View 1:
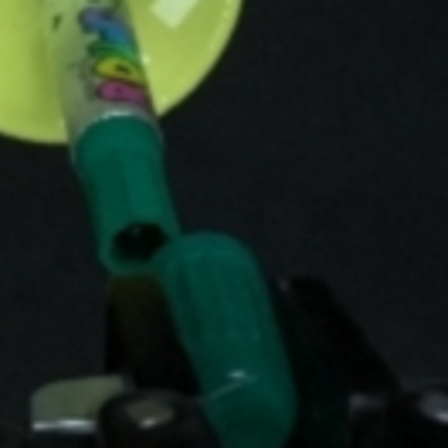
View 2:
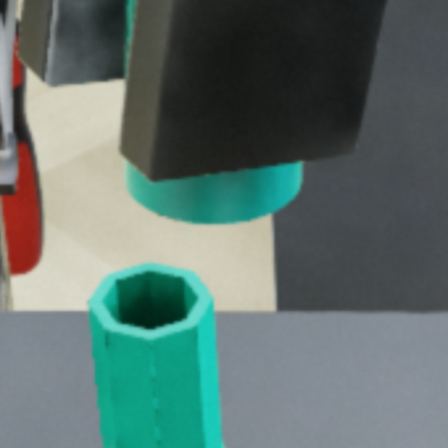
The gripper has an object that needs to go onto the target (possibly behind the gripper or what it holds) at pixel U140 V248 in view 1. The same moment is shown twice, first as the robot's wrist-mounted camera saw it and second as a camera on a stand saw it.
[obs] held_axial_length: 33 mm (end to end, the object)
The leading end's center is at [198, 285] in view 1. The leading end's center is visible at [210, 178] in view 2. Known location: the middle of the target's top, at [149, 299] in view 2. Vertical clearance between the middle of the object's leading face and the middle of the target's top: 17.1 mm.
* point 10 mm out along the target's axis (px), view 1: [149, 285]
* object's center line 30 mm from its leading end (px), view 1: [235, 411]
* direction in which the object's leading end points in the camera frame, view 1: [0.02, -0.47, 0.88]
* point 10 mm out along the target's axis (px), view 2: [143, 223]
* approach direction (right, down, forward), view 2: [0.17, 0.83, 0.53]
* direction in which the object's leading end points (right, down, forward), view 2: [0.11, 0.86, 0.49]
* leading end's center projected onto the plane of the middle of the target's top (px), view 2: [218, 313]
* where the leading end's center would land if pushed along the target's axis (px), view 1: [180, 222]
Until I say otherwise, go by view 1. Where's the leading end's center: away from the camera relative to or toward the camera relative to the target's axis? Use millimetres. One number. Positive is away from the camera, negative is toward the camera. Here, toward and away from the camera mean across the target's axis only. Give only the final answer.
-3.0
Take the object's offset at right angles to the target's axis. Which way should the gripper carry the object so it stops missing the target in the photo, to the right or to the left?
It should carry it to the left.
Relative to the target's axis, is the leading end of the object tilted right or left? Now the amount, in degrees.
right, 0.2°
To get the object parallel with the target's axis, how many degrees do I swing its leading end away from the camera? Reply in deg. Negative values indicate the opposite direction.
-4.2
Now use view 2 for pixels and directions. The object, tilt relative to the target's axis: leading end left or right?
left
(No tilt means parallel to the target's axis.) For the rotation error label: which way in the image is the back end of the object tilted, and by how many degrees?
Right, 2.8°
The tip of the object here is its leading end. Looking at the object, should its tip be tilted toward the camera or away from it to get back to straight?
away
